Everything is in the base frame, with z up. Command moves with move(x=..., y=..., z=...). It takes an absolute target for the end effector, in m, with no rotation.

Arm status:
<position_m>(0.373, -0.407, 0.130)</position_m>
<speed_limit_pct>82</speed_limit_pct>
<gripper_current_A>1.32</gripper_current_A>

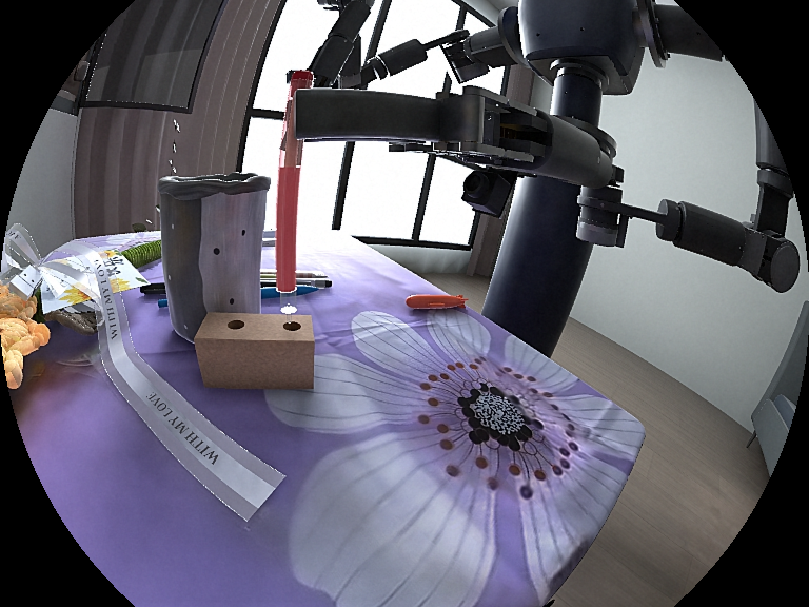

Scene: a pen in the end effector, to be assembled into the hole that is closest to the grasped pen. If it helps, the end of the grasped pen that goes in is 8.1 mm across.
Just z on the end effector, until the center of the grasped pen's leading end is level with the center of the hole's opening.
move(x=0.373, y=-0.407, z=0.130)
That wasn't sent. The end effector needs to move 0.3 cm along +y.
move(x=0.373, y=-0.404, z=0.130)
